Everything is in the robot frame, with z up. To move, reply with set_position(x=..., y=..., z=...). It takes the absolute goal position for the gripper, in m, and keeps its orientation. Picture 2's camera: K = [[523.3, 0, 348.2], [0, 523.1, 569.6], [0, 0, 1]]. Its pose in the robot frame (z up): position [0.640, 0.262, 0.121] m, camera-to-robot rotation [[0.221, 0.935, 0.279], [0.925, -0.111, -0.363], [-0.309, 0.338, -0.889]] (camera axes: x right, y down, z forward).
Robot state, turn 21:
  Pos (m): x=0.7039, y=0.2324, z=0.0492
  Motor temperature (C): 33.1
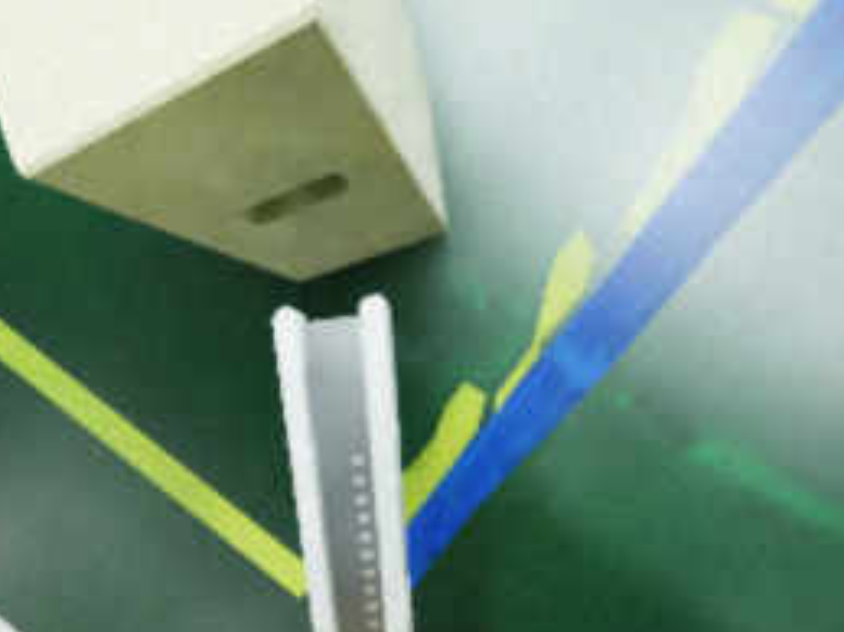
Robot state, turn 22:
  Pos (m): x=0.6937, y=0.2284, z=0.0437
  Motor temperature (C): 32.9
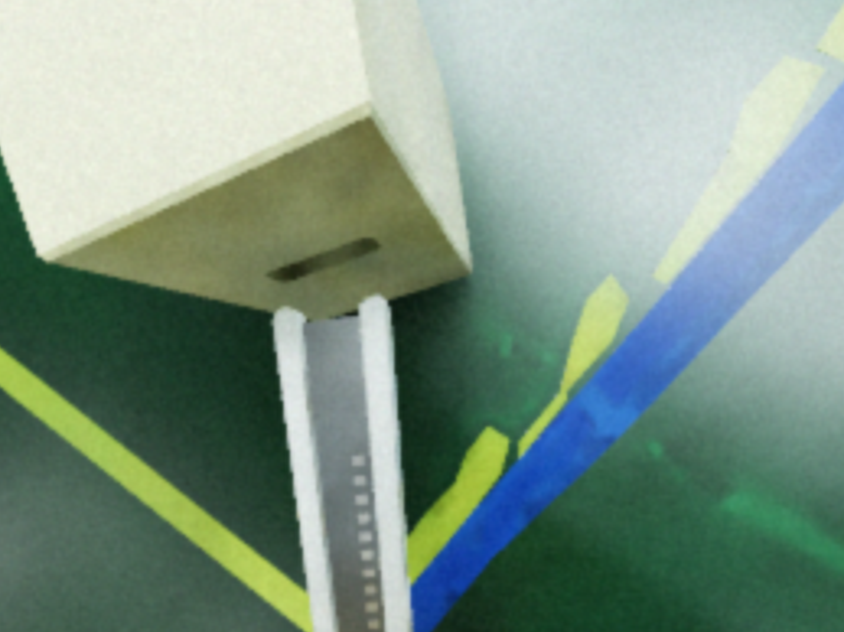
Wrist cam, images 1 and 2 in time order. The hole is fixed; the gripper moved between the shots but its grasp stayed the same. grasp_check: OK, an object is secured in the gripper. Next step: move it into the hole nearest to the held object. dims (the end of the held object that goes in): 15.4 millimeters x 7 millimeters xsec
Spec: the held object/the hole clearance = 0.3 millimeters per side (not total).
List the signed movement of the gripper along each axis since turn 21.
x=-0.0102, y=-0.0040, z=-0.0055
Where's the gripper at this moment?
x=0.6937, y=0.2284, z=0.0437
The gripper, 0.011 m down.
set_position(x=0.6937, y=0.2284, z=0.0327)
